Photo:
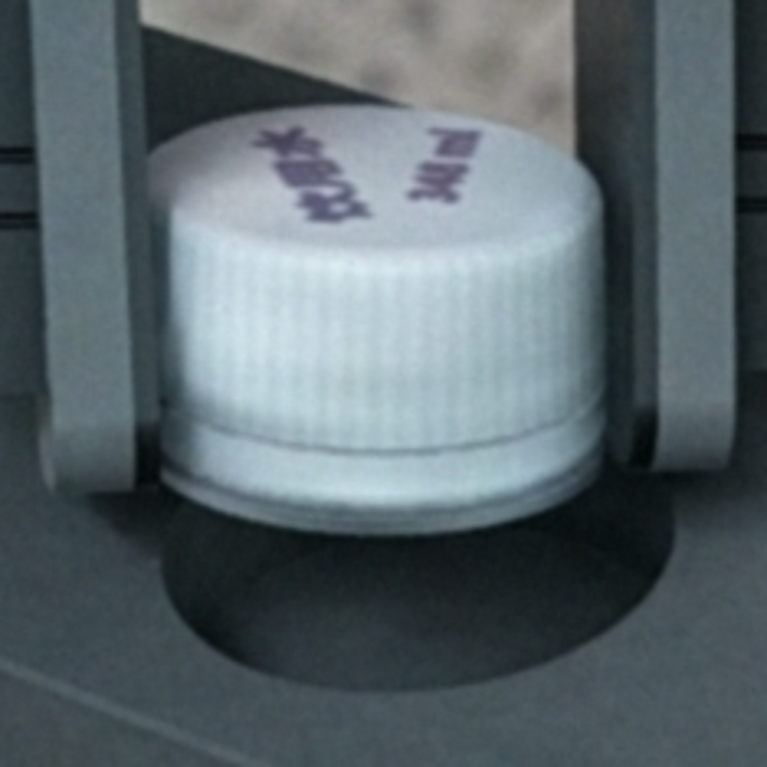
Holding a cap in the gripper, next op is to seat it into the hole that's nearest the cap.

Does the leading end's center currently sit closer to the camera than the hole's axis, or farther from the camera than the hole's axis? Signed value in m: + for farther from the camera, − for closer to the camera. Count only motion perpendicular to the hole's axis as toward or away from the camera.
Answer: 0.002
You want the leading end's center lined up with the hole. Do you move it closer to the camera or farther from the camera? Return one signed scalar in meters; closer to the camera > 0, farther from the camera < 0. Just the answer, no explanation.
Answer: 0.002
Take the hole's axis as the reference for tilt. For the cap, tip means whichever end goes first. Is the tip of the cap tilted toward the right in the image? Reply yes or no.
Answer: no
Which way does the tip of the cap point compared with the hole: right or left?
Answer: Left
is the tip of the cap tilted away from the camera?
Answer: no
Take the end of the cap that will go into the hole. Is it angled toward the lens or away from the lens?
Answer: Toward the lens
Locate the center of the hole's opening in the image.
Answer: (419, 537)
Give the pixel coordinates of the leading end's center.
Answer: (374, 441)
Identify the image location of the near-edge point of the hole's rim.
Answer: (438, 689)
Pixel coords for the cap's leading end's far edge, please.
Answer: (359, 354)
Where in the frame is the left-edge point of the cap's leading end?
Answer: (134, 440)
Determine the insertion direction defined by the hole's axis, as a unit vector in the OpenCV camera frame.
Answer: [0.02, 0.80, 0.60]
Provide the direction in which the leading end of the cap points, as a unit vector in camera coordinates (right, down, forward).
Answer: [-0.07, 0.90, 0.42]
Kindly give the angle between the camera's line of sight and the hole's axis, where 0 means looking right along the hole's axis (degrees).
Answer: 55°
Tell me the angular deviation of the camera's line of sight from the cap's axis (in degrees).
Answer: 67°
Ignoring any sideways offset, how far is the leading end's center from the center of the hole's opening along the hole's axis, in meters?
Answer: 0.007 m
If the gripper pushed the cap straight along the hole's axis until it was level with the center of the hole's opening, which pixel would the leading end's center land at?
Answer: (385, 527)
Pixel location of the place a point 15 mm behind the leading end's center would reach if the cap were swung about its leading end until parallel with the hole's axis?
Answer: (350, 248)
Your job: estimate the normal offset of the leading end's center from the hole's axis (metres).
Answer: 0.003 m
